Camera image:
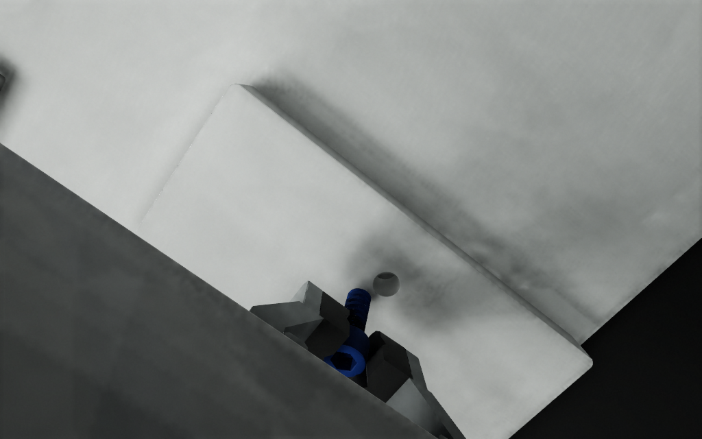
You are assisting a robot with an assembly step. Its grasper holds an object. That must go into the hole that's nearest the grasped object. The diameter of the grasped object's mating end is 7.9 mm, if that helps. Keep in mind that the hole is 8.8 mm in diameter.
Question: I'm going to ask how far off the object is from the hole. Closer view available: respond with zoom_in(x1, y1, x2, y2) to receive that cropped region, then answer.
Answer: zoom_in(300, 240, 420, 360)
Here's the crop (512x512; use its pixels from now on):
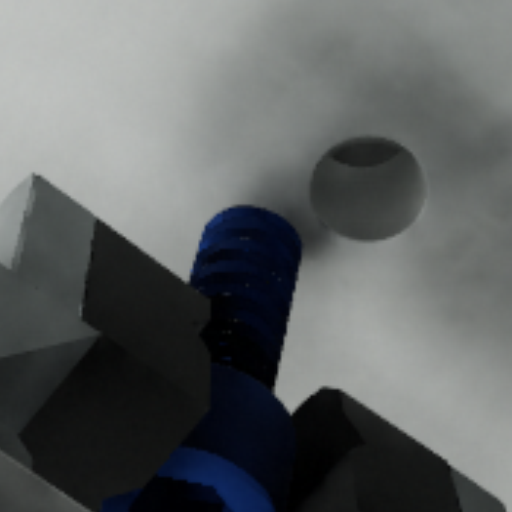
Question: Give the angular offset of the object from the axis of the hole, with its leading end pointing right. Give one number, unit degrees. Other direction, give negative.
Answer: 8.0
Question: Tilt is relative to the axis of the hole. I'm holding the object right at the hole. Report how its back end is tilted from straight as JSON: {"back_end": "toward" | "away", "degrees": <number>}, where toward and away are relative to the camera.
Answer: {"back_end": "away", "degrees": 11.0}
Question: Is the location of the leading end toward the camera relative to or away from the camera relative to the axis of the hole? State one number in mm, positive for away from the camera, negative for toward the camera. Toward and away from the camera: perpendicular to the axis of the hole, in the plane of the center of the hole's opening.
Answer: 3
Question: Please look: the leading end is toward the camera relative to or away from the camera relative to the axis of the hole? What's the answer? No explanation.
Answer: Away
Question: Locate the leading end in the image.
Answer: [252, 242]
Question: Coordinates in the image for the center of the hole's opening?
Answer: [368, 190]
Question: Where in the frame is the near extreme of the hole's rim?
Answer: [368, 137]
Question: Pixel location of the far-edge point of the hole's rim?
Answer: [369, 241]
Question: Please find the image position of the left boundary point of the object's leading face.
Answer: [202, 238]
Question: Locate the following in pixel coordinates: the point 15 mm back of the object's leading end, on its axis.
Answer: [219, 377]
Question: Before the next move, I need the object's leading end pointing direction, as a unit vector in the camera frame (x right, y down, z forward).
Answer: [0.17, -0.46, 0.87]
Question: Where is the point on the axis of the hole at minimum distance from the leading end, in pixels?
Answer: [369, 202]
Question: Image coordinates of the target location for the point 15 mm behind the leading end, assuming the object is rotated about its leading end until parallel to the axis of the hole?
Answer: [247, 344]
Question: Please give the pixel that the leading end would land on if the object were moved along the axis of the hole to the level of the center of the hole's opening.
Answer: [253, 229]
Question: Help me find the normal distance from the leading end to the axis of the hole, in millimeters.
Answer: 10
